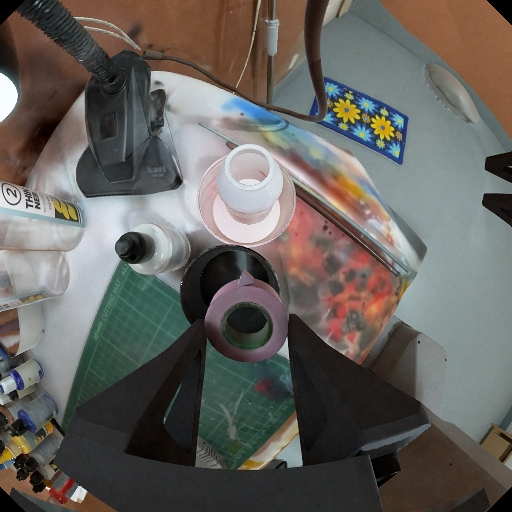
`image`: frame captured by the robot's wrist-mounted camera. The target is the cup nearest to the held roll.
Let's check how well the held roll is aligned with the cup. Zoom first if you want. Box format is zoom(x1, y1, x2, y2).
zoom(100, 150, 340, 390)
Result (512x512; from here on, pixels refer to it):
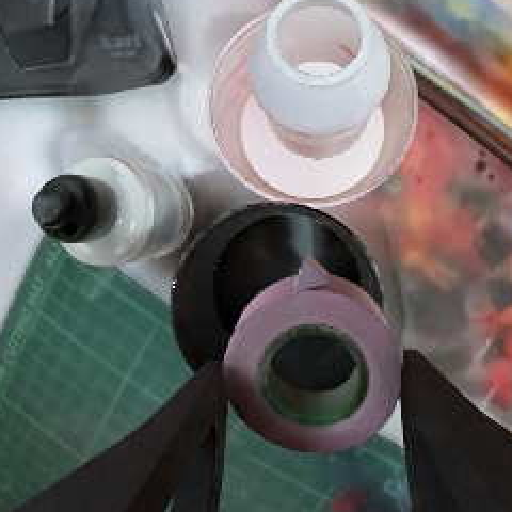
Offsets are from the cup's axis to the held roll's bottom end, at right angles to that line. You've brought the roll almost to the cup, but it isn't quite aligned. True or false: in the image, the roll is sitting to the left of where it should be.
False
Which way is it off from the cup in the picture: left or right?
Right
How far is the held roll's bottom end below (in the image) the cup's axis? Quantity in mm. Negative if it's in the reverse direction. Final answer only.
7.5
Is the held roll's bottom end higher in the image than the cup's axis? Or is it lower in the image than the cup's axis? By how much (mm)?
lower, 7.5 mm
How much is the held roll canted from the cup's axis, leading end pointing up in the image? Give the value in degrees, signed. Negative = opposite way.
4
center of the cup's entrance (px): (276, 311)
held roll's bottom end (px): (312, 351)
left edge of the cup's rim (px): (173, 309)
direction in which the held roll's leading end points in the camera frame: [-0.03, -0.09, 1.00]
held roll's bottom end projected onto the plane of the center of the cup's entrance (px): (312, 336)
